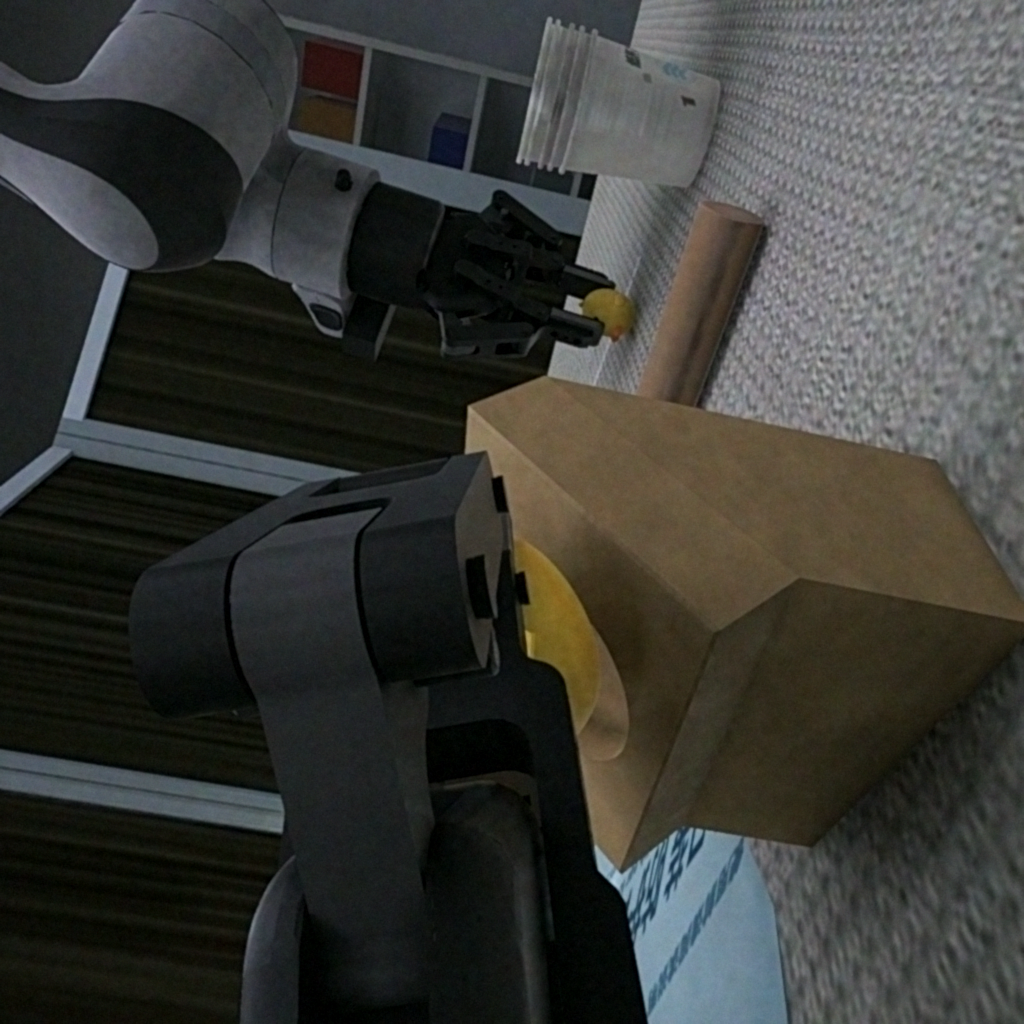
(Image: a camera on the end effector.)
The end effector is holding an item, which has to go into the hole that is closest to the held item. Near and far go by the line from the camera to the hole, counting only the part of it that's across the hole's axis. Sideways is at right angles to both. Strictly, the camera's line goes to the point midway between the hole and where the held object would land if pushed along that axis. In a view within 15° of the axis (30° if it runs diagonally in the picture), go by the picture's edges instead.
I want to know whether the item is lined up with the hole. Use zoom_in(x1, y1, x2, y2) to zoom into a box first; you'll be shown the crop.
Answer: zoom_in(360, 260, 930, 830)
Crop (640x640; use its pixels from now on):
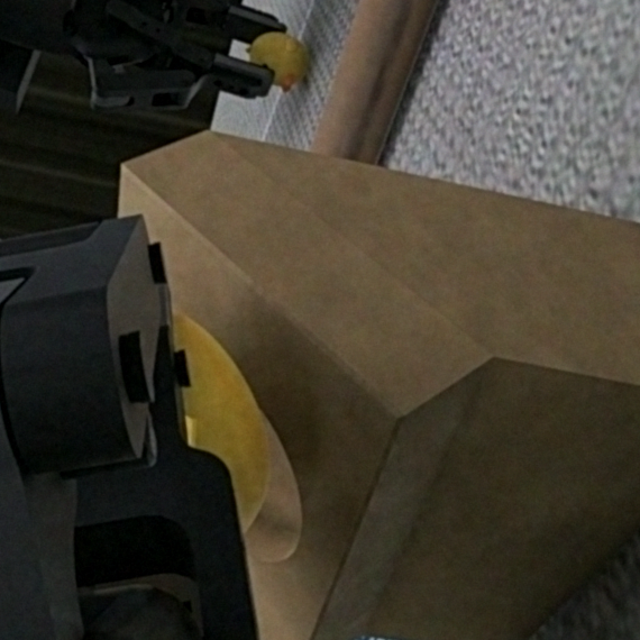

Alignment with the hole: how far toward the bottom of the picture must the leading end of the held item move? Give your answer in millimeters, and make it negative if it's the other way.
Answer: 9.7

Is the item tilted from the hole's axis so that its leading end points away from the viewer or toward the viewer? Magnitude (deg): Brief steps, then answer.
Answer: If it were straight, the item would be seen about 62° from end-on
It's seen about 63° from end-on
Its back end leans 63 - 62 = 1° away from the viewer, so its leading end points toward the viewer
Answer: 1 degree toward

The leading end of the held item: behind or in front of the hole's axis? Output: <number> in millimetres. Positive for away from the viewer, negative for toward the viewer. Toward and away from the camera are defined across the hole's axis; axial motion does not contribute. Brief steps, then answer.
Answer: Leading end at (205, 401), hole at (217, 454)
Gap along the axis ≈ 8.3 mm
Pushed straight in, it lands at (240, 381)
Its miss has a component of 56.8 px toward the viewer
Scale that way ≈ 2.5 px/mm
Offset = 56.8 / 2.5 = 22.7 mm
Answer: -22.7
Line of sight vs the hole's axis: 63 degrees
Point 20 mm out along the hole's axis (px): (137, 502)
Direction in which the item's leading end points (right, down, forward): [0.79, -0.38, 0.48]
